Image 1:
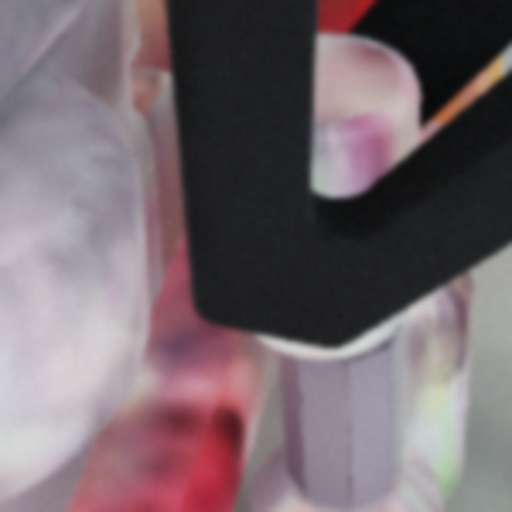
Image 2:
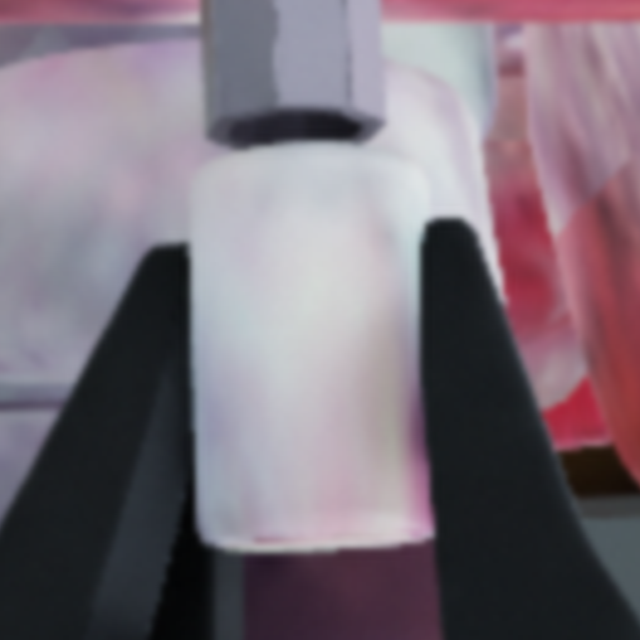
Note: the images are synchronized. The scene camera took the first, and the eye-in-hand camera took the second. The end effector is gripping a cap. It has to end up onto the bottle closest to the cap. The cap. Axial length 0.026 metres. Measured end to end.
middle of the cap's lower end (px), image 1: [322, 305]
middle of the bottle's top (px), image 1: [339, 319]
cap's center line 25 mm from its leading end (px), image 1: [320, 87]
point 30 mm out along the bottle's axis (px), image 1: [331, 59]
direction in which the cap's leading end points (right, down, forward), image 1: [0.07, 0.72, 0.69]
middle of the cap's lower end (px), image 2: [308, 172]
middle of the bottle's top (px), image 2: [295, 130]
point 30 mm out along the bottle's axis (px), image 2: [316, 564]
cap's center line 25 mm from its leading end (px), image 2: [322, 528]
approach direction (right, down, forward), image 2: [-0.05, -0.98, 0.20]
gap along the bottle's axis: 3 mm
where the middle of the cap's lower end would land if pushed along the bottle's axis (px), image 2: [306, 136]
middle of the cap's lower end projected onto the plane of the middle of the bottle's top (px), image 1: [322, 324]
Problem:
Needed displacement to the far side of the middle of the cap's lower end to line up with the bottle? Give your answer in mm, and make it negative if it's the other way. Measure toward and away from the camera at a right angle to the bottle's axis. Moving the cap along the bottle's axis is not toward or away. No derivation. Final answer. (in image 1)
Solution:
+1
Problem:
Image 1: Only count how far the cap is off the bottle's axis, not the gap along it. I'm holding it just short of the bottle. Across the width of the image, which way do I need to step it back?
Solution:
To the right.
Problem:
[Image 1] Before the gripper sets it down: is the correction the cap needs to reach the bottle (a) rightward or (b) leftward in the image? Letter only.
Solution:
a
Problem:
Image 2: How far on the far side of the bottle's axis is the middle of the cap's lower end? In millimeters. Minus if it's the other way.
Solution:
+2
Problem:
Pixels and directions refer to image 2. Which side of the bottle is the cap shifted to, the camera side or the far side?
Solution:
The far side, 2 mm.
